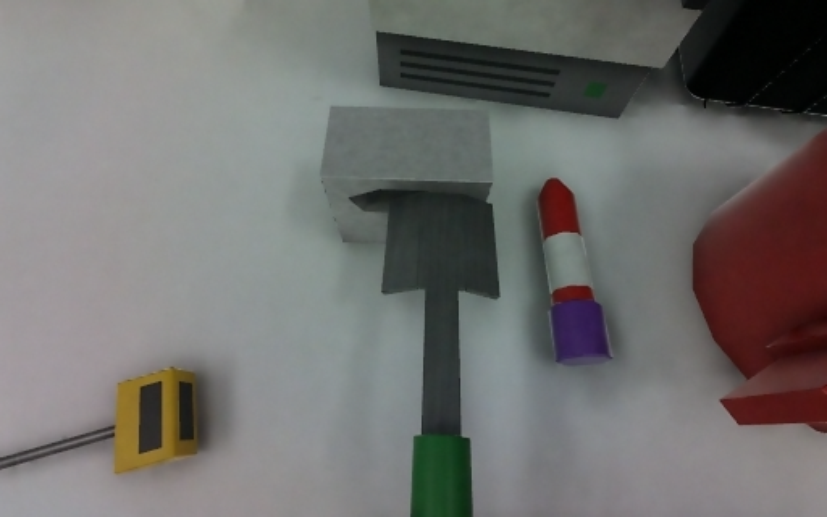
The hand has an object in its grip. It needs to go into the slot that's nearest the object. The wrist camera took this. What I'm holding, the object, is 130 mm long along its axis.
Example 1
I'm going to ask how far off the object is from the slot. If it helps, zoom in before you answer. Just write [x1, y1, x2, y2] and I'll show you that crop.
[160, 17, 660, 517]
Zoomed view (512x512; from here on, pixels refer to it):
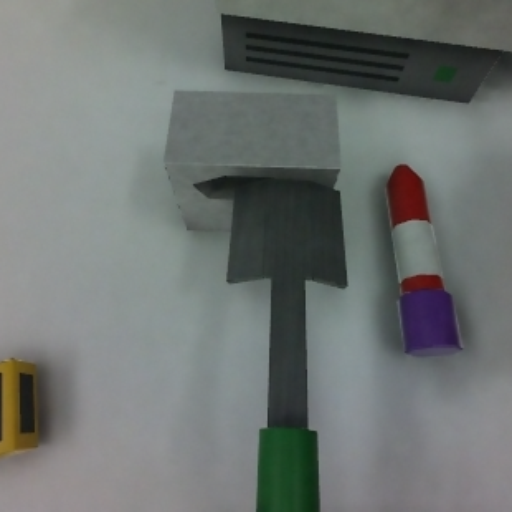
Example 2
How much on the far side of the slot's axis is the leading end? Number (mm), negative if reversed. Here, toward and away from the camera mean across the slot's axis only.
-0.9
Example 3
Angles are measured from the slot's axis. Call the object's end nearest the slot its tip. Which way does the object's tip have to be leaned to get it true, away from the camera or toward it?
Toward
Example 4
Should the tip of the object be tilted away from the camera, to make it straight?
No
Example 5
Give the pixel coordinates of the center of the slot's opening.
x=247, y=188
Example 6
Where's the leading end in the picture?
x=287, y=191
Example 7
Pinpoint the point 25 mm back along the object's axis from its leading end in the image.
x=286, y=250
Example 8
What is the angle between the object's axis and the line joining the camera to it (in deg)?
51
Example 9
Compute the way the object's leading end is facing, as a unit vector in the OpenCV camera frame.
[0.04, -0.85, 0.52]
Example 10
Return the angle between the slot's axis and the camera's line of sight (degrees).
57
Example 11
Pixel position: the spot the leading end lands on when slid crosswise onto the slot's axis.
x=247, y=191
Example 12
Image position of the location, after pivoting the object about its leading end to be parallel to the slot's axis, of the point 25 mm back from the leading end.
x=287, y=254
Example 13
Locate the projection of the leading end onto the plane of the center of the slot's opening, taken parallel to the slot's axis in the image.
x=287, y=188
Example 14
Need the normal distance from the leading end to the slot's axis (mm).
14.4
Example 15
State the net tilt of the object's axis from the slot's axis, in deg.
7
